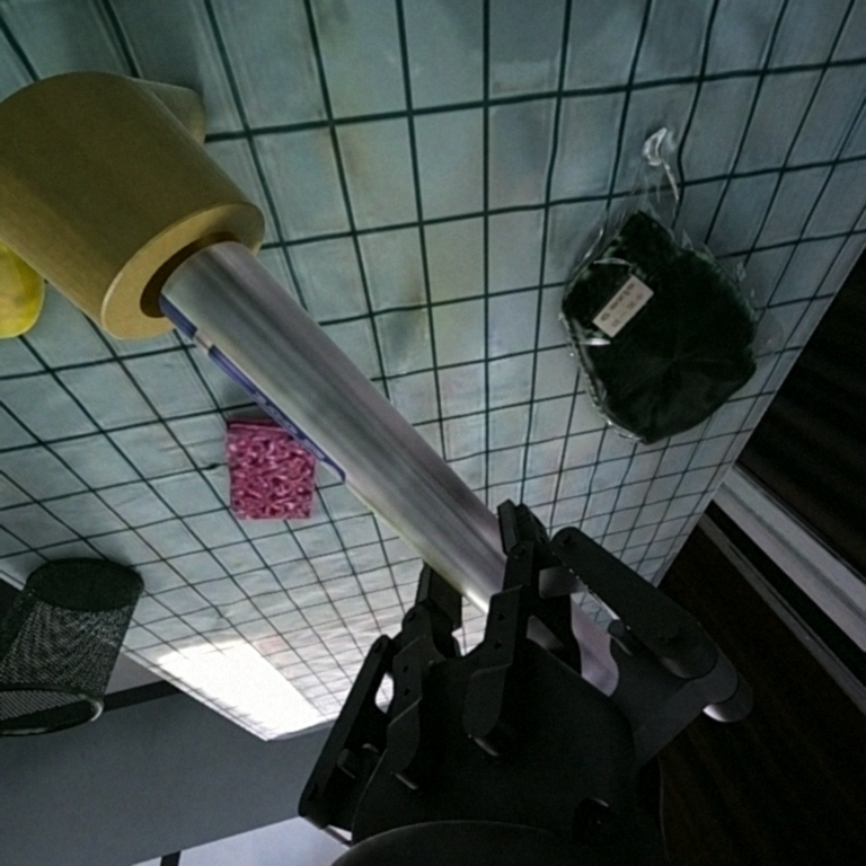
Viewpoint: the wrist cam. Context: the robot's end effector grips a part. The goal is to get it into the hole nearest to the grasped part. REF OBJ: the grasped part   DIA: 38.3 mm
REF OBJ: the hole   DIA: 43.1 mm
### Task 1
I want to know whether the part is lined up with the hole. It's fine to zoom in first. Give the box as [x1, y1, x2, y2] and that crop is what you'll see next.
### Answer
[50, 90, 520, 560]
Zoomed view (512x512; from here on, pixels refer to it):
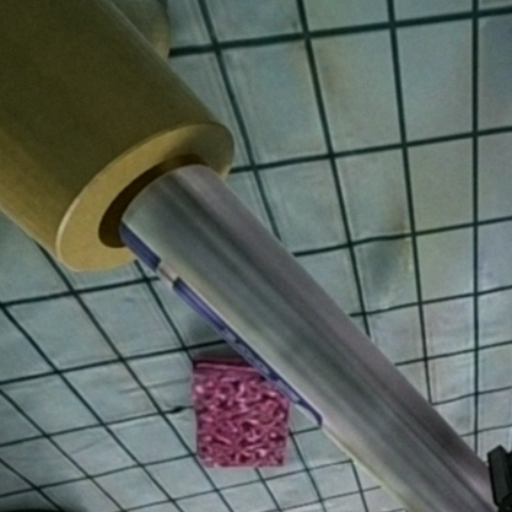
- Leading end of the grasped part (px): (165, 201)
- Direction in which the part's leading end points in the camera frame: [-0.65, -0.71, -0.26]

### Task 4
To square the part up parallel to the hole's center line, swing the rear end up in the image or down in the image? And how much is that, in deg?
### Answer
Up, 0.8°
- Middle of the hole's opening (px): (157, 203)
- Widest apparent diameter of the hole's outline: 134 px
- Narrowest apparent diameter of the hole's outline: 58 px

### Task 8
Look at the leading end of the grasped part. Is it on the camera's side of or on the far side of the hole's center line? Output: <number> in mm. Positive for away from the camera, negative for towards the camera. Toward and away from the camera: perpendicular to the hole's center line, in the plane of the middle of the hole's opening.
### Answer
+0.3

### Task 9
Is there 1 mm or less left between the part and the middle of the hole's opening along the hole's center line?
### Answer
Yes
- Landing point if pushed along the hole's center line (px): (163, 199)
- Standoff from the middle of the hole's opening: 0.8 mm
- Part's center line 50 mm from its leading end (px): (275, 313)
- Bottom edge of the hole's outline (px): (106, 246)
